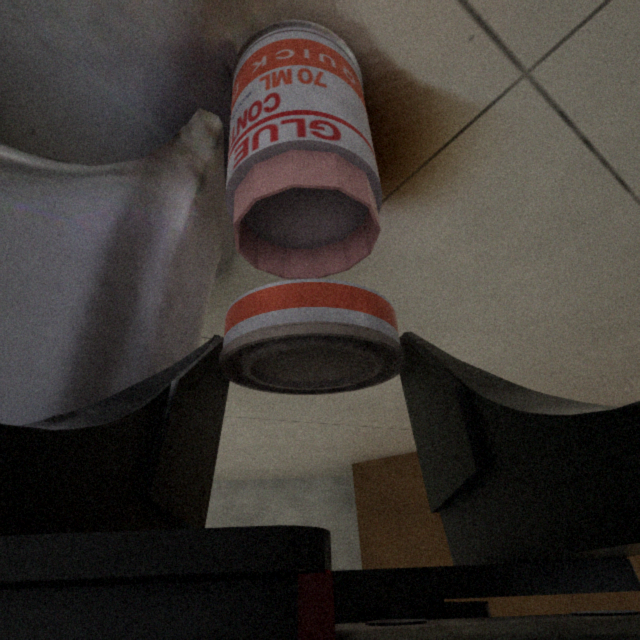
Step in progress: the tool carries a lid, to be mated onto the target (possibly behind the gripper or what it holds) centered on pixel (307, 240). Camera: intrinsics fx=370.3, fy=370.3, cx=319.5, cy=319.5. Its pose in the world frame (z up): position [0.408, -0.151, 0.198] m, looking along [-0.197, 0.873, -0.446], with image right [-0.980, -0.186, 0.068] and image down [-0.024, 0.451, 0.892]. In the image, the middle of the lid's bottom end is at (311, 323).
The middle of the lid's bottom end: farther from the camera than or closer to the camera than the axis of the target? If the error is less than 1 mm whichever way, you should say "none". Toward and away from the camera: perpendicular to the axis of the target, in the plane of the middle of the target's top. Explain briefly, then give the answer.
Leading end at (311, 323), target at (307, 240)
Gap along the axis ≈ 33.5 mm
Pushed straight on, it lands at (307, 256)
Its miss has a component of 16.4 px farther from the camera
Scale that way ≈ 1.43 px/mm
Offset = 16.4 / 1.43 = 11.5 mm
Answer: farther
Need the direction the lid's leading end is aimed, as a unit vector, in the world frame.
[-0.03, -0.01, -1.00]
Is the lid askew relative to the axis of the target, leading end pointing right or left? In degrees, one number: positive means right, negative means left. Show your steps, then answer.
Leading end at (311, 323)
20 mm back along its center line: (313, 370)
If it were straight, that would be at (314, 370)
The difference has a component of 1.7 px left
At about 2.61 px/mm, that's 1.7 / 2.61 = 0.7 mm
Its rear end leans asin(0.7 / 20) = 2° that way, so its leading end points right
Answer: +2
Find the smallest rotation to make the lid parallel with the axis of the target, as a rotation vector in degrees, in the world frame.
[1, -2, 0]
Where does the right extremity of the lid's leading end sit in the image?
(396, 320)
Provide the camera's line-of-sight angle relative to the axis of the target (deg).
51 degrees
